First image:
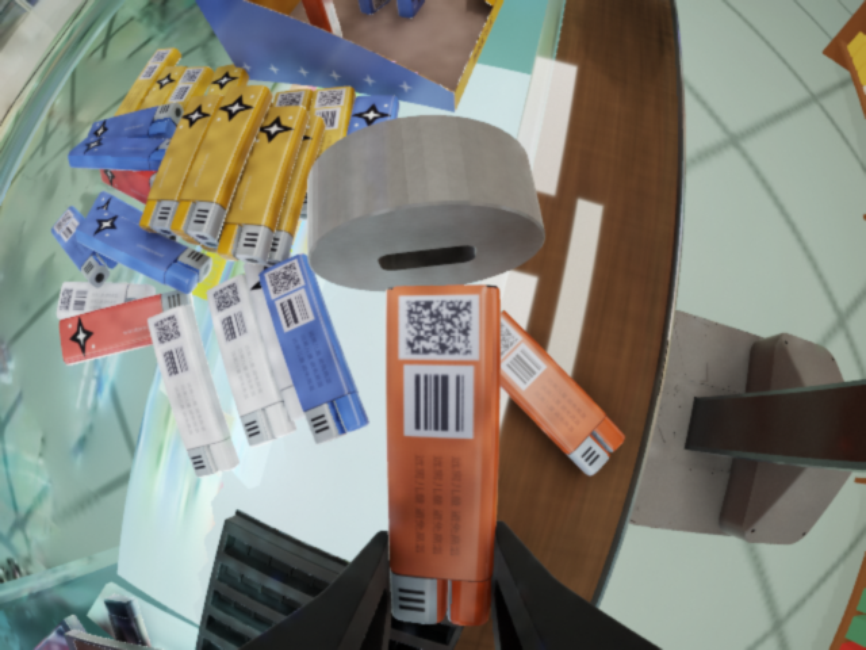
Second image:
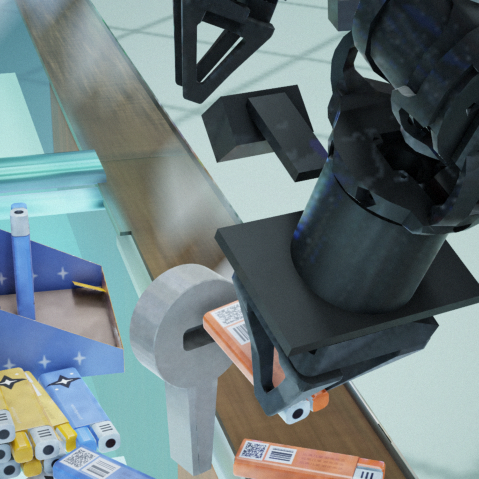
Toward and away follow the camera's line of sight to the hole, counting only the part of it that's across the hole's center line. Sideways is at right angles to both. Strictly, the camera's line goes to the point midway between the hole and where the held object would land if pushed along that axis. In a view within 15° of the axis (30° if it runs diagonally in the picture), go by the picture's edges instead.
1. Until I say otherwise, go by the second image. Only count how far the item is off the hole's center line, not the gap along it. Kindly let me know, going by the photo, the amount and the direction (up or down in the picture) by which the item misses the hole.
Up, 15.0 mm
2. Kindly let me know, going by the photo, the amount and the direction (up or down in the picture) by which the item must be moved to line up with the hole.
Down, 15.0 mm
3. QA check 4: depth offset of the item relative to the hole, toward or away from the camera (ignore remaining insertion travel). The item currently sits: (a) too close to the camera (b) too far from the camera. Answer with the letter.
a
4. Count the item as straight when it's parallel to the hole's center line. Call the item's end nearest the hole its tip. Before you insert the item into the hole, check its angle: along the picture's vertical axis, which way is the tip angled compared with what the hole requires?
Up
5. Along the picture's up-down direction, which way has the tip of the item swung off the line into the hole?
Upward
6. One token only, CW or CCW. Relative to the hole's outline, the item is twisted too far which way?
CCW
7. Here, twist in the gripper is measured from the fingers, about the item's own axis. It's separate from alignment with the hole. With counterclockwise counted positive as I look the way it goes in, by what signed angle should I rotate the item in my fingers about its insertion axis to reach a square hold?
-10°
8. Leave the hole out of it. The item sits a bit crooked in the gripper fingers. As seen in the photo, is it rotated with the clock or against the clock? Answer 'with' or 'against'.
against
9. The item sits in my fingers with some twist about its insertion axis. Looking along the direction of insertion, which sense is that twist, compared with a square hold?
Counterclockwise
